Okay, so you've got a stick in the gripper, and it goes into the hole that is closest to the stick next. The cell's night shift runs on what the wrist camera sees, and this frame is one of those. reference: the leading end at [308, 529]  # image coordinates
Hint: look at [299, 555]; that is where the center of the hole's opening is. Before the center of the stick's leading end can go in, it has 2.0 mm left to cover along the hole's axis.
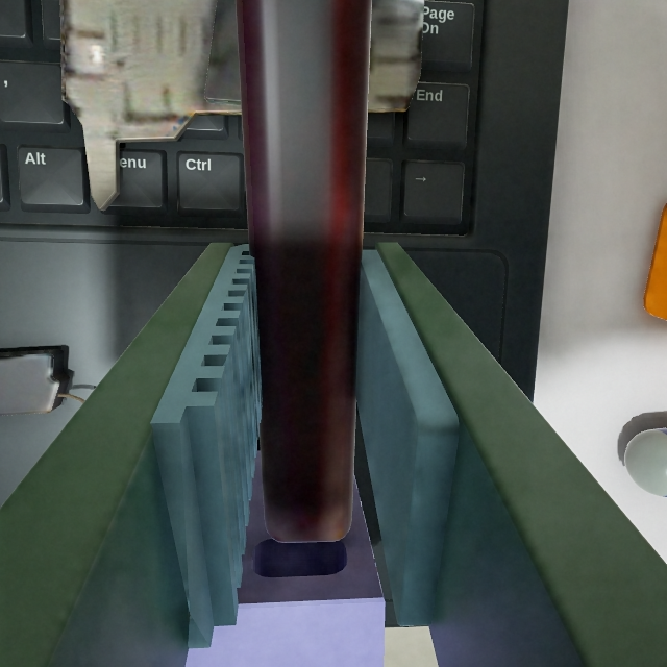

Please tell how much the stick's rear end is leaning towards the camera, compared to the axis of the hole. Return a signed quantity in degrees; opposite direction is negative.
15
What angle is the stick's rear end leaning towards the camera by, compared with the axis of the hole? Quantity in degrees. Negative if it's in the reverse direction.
15
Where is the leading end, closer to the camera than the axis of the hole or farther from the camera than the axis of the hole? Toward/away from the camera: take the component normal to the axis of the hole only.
farther
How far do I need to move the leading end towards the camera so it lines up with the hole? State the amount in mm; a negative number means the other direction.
5.1
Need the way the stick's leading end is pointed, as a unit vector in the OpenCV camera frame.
[-0.01, 0.91, 0.41]
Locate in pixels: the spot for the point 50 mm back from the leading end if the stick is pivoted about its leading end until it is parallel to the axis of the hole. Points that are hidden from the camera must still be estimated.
[306, 263]
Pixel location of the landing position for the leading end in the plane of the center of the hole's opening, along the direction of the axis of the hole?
[308, 539]
